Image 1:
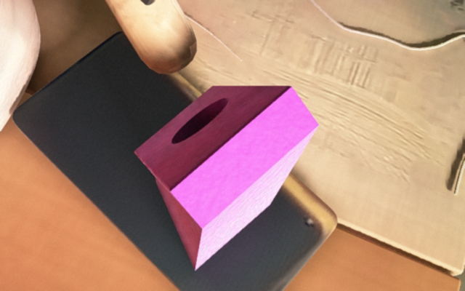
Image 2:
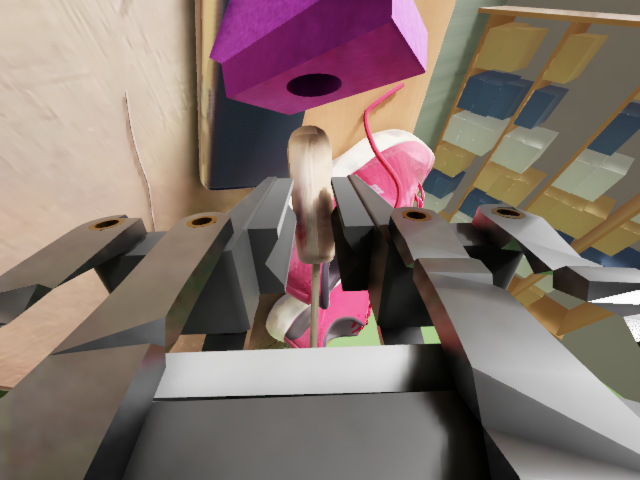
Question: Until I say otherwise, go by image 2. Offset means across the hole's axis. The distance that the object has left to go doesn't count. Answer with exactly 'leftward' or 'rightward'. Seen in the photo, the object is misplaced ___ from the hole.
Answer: leftward

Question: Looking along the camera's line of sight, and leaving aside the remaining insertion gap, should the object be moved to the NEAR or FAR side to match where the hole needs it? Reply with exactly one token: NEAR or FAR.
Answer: FAR

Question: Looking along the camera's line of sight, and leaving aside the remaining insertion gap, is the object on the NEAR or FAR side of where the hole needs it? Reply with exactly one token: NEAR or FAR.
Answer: NEAR

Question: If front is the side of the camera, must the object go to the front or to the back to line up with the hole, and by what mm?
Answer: To the back, 5.5 mm.

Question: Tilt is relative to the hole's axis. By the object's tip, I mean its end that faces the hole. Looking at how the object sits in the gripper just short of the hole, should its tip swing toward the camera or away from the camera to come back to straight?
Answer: Its tip should swing 7° toward the camera.

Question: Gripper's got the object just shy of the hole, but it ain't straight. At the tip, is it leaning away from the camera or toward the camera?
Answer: Away
